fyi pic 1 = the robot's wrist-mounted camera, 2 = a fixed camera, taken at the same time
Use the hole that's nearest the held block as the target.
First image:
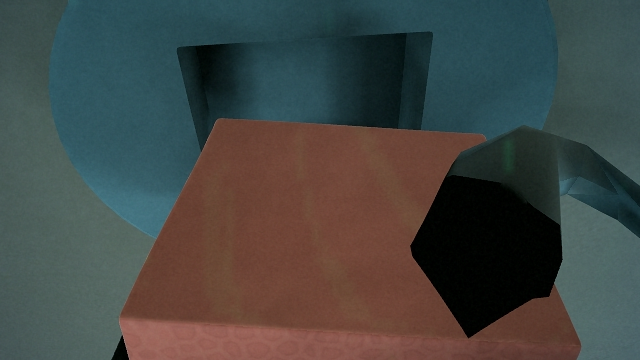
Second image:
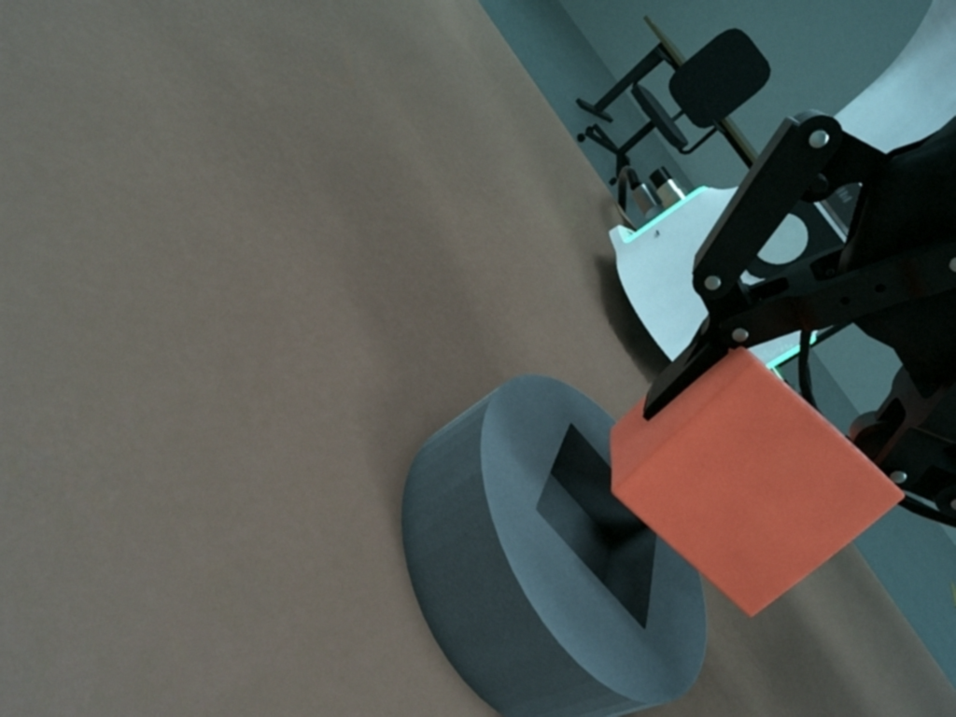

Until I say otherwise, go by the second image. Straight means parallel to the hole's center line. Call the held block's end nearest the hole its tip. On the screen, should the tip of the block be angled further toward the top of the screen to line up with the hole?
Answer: Yes
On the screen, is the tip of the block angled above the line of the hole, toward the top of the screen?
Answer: No
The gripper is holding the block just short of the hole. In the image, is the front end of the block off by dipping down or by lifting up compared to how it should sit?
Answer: down
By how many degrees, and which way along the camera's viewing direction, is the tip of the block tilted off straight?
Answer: 9° toward the camera
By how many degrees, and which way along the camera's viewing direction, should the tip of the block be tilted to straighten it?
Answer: 9° away from the camera
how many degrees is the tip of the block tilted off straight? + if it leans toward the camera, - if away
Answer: +9°
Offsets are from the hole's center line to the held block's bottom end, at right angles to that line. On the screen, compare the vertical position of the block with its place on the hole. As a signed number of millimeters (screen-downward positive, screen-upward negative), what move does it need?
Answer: -9.0 mm
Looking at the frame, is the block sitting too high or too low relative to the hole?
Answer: Too low
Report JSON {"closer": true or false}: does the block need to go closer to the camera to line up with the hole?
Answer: {"closer": false}
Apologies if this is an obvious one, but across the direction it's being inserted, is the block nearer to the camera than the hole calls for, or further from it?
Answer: nearer
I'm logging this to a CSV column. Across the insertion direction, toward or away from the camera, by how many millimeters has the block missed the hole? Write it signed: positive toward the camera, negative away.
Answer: 3.8
